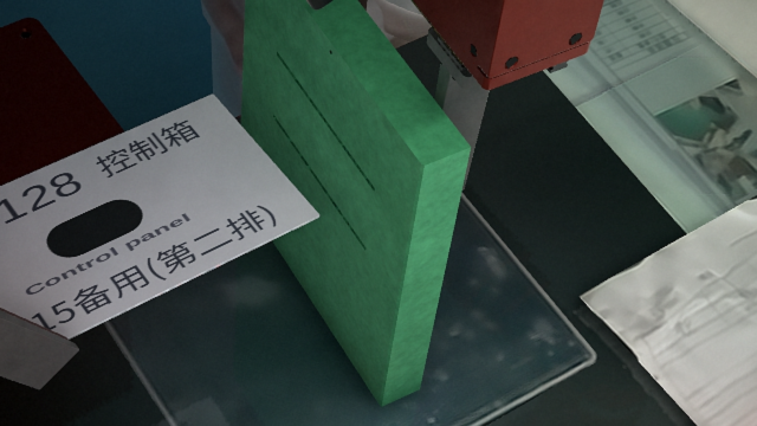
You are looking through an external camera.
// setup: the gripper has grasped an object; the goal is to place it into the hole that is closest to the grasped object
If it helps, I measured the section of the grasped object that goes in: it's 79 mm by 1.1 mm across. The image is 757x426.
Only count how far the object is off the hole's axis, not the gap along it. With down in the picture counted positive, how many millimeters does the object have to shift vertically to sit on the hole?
-4 mm
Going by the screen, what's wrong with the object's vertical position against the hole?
It's low
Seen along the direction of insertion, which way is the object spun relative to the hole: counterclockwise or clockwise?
It's spun counterclockwise.
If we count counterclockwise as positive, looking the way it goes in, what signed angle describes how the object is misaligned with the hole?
5°
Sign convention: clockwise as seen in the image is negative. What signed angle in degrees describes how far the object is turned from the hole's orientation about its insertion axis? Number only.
5
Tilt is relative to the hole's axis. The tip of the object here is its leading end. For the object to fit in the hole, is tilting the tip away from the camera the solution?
No
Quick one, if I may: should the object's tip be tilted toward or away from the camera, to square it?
Toward
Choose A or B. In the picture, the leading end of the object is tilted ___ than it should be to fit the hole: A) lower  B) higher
B
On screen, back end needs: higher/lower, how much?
Higher, 4°
